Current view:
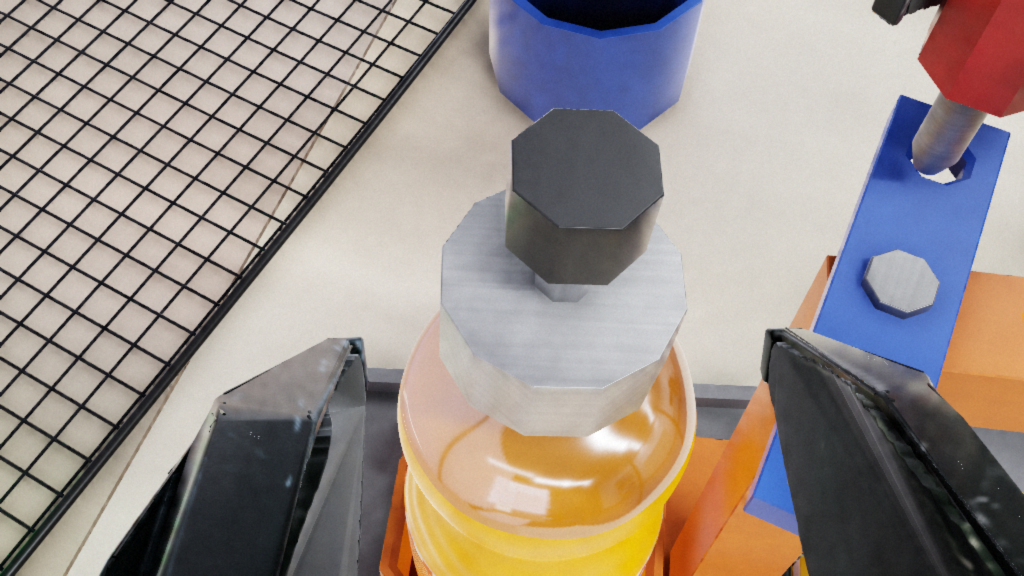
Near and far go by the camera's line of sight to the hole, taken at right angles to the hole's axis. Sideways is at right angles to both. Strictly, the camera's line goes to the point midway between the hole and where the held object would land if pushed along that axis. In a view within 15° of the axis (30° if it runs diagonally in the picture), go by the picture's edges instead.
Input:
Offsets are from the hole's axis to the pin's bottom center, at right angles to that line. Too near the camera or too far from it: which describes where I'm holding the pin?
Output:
Too near the camera.

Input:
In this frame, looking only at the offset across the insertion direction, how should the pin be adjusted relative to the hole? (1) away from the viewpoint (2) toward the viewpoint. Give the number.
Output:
1

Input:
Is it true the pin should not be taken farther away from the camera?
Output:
No

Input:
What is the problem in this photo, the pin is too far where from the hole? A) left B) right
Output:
A

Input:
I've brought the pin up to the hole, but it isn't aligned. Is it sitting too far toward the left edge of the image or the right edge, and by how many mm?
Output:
The left edge, 1.2 mm

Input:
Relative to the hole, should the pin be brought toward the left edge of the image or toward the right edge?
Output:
It should be brought toward the right edge.
